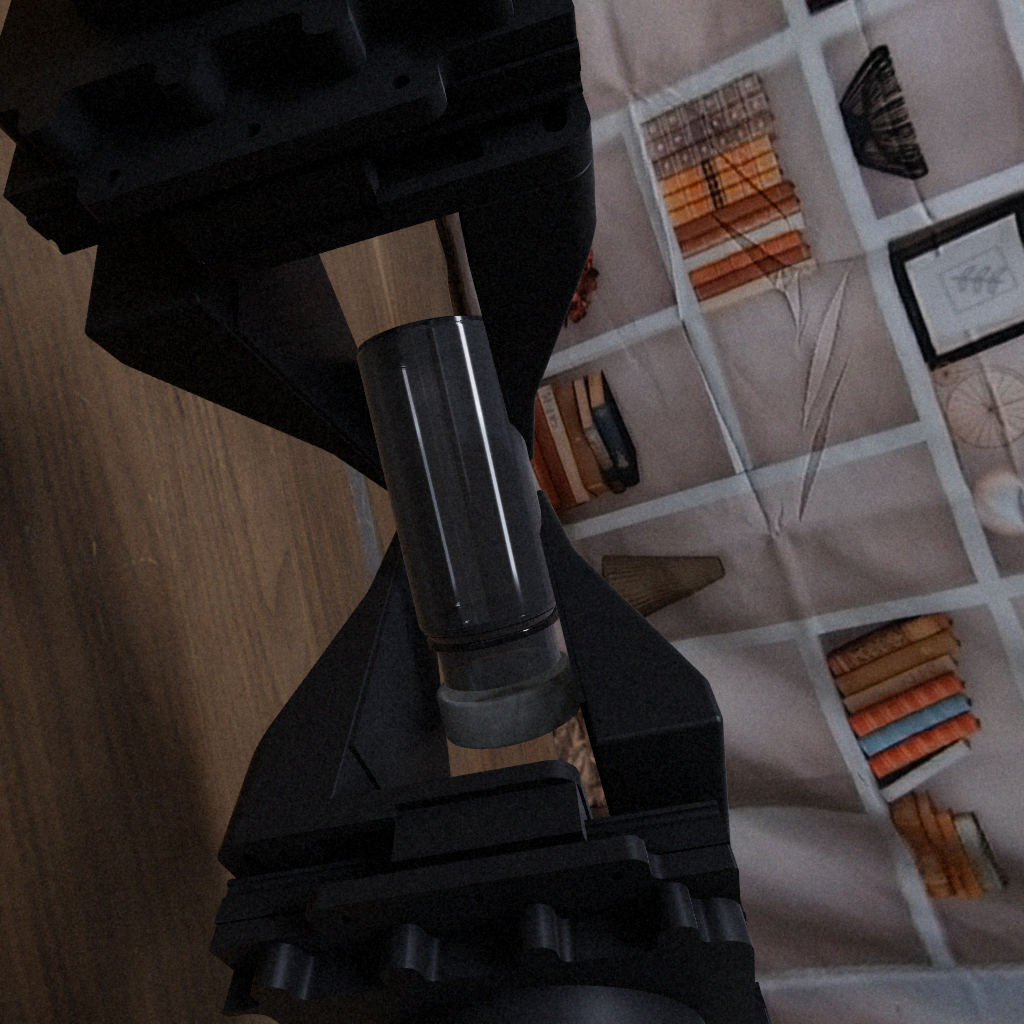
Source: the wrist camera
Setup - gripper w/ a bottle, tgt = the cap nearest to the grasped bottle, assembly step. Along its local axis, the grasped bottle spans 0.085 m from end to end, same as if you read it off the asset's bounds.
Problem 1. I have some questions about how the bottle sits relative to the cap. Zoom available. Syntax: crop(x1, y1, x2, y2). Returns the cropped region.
crop(250, 290, 810, 850)
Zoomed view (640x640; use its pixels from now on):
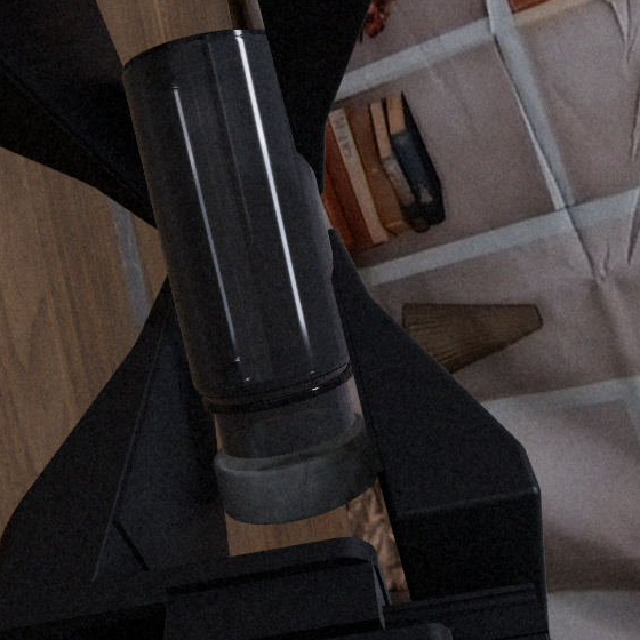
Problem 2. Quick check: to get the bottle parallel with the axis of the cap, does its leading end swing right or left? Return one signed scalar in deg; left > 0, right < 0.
-1
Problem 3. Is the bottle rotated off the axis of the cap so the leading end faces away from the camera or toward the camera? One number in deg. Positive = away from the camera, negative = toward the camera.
0
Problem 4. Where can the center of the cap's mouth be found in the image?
(290, 438)
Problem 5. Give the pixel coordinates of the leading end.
(288, 431)
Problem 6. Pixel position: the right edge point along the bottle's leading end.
(354, 415)
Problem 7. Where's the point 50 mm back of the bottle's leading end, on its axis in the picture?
(239, 213)
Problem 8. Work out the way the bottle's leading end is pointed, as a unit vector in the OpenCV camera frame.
[0.22, 0.98, 0.04]
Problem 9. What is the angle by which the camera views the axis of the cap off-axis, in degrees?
73 degrees
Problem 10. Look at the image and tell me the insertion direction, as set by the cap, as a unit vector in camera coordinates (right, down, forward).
[0.24, 0.97, 0.05]
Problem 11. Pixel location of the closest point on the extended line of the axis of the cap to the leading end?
(289, 434)
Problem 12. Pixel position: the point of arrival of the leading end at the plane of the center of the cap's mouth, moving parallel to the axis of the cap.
(290, 436)
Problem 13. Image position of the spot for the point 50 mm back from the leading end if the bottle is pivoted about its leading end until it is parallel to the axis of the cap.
(234, 214)
